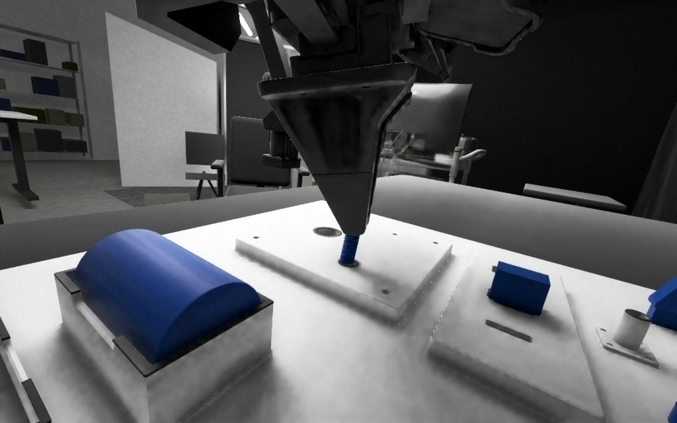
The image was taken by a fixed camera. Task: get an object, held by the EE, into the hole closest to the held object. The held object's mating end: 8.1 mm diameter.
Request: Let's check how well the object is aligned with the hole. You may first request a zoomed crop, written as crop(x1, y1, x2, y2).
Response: crop(300, 190, 400, 290)
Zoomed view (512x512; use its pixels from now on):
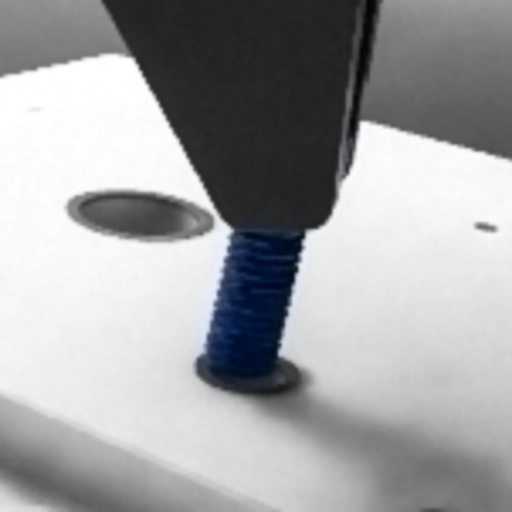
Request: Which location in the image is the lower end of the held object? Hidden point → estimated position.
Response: [238, 364]
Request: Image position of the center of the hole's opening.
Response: [247, 370]
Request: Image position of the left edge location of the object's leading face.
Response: [201, 356]
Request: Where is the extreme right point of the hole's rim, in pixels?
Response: [286, 376]
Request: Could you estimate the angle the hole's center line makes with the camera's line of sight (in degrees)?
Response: 65°
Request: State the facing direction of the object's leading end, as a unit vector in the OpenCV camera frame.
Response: [-0.20, 0.95, 0.25]
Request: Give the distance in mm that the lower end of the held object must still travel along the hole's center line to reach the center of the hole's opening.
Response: 0.9 mm
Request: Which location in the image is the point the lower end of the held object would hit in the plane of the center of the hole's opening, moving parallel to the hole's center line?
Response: [237, 371]
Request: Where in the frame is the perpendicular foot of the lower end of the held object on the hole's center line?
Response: [248, 362]
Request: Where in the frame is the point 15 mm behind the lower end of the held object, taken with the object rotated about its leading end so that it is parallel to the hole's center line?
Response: [255, 237]
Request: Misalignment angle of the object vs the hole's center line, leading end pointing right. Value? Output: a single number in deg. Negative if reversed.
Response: -5
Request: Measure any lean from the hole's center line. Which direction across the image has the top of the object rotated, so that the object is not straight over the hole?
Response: Right
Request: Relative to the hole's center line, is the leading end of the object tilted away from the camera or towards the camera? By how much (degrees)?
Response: Towards, 1°
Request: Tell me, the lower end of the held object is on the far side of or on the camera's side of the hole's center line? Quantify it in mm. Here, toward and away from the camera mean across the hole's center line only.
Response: Camera's side, 0.7 mm
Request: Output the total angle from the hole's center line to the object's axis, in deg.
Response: 5°
